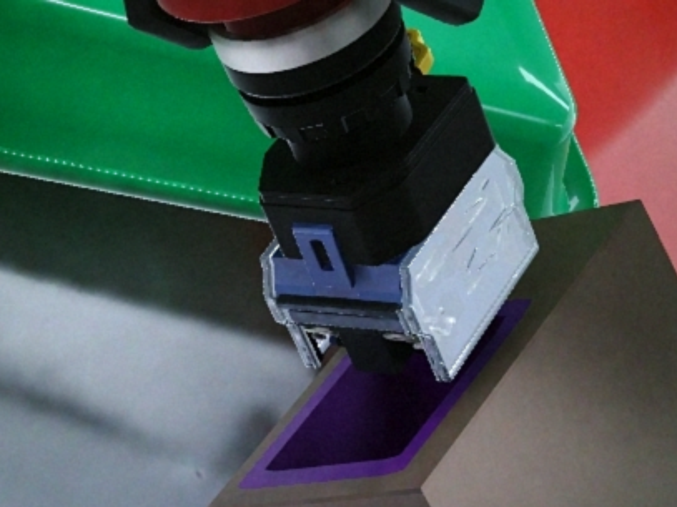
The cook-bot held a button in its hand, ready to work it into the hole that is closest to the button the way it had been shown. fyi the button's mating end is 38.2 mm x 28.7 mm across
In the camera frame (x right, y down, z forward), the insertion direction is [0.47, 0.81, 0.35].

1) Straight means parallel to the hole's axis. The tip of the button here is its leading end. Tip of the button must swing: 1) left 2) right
2
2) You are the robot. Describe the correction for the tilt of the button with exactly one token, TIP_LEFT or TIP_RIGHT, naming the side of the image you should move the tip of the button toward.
TIP_RIGHT
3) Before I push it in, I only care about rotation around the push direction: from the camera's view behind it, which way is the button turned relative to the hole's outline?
Clockwise
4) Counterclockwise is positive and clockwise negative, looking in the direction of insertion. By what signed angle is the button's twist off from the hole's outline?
-2°
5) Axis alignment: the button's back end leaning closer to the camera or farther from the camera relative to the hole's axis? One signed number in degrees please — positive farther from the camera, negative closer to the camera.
-13
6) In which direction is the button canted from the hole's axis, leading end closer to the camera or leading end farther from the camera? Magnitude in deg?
13° farther
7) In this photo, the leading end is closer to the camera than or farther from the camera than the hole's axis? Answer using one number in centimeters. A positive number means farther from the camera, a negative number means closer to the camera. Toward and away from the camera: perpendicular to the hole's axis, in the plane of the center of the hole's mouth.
0.15
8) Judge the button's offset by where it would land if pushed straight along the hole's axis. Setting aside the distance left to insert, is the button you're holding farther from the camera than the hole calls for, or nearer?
Farther
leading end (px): (423, 308)
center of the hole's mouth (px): (387, 392)
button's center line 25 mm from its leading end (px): (373, 187)
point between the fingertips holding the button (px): (289, 30)
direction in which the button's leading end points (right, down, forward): [0.35, 0.75, 0.55]
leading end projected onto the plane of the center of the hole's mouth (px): (448, 354)
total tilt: 14°
